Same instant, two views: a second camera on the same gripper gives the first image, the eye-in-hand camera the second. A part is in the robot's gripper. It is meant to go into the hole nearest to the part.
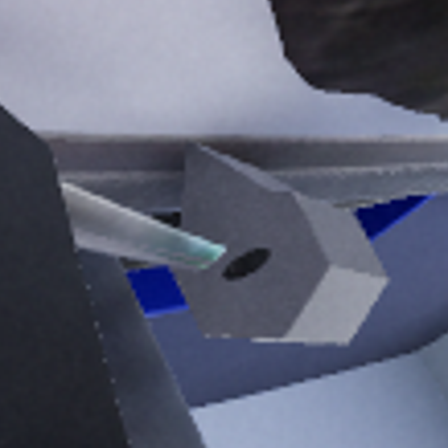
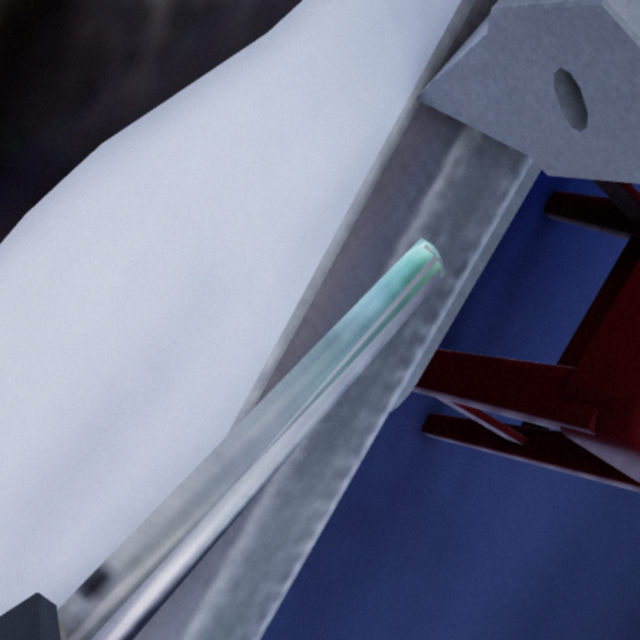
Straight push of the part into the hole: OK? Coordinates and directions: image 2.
No. Tilt the part's rear end 4 degrees towards the camera, pivoting on its leading end. Shift the part 5 mm away from the camera. Then slide it straight in.
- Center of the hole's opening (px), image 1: [246, 264]
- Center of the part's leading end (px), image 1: [208, 259]
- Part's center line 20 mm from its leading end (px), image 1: [155, 244]
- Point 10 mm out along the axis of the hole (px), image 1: [228, 260]
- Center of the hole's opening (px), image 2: [570, 100]
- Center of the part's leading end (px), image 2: [436, 253]
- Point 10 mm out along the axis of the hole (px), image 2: [523, 154]
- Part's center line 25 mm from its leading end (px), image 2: [311, 389]
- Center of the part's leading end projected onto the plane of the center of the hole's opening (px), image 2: [587, 81]
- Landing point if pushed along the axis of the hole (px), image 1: [268, 271]
